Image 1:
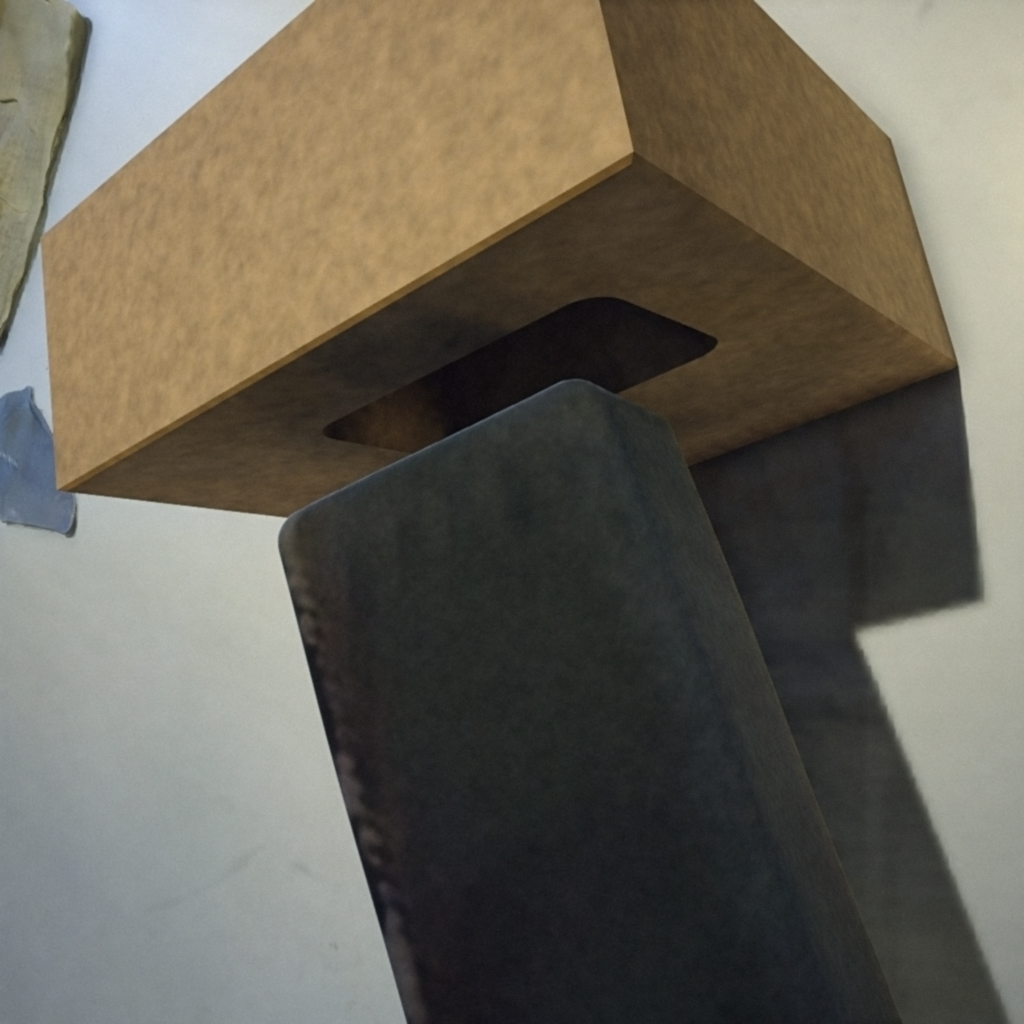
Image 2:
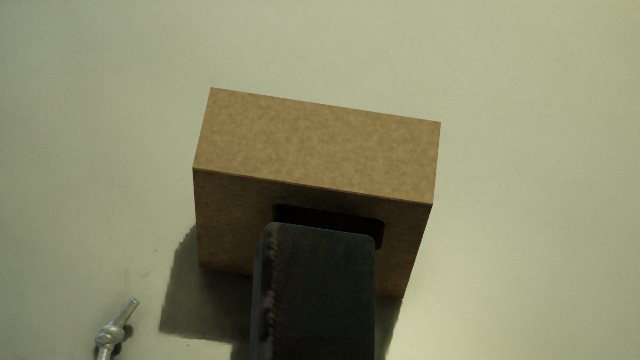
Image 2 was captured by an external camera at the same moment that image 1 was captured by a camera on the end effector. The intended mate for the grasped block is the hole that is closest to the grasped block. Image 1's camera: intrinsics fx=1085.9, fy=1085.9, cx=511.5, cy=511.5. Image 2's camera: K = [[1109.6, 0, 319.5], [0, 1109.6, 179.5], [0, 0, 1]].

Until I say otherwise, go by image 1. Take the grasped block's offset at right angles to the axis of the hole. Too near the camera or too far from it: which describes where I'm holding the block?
Too near the camera.

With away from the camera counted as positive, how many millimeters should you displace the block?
2.7 mm

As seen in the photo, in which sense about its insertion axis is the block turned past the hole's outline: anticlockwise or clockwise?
clockwise

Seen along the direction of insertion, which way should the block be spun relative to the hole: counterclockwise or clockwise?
It should be spun counterclockwise.

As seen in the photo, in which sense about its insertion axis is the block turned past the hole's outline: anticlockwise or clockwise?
clockwise

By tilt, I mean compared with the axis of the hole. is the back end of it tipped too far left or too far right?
right

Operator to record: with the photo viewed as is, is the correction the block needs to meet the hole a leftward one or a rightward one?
Rightward

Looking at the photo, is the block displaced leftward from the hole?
Yes

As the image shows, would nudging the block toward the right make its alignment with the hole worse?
No
